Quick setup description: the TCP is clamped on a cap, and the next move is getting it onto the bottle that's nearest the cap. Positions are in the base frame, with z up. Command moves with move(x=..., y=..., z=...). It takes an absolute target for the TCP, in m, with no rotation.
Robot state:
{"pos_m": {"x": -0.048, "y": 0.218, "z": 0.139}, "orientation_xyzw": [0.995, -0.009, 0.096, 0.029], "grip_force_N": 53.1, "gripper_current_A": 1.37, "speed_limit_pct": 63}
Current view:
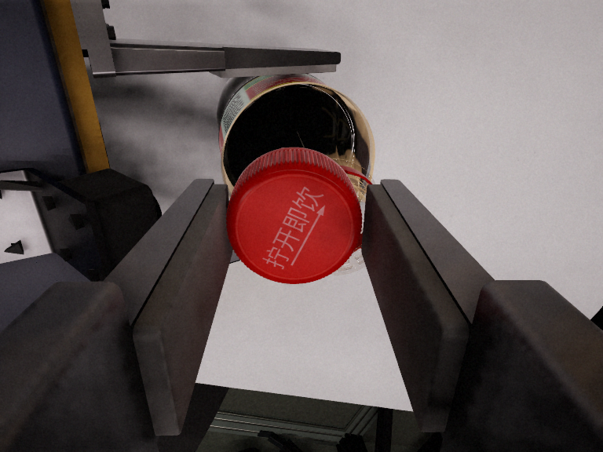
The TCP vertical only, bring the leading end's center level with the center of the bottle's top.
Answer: move(x=-0.048, y=0.218, z=0.136)
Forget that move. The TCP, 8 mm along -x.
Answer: move(x=-0.056, y=0.218, z=0.139)
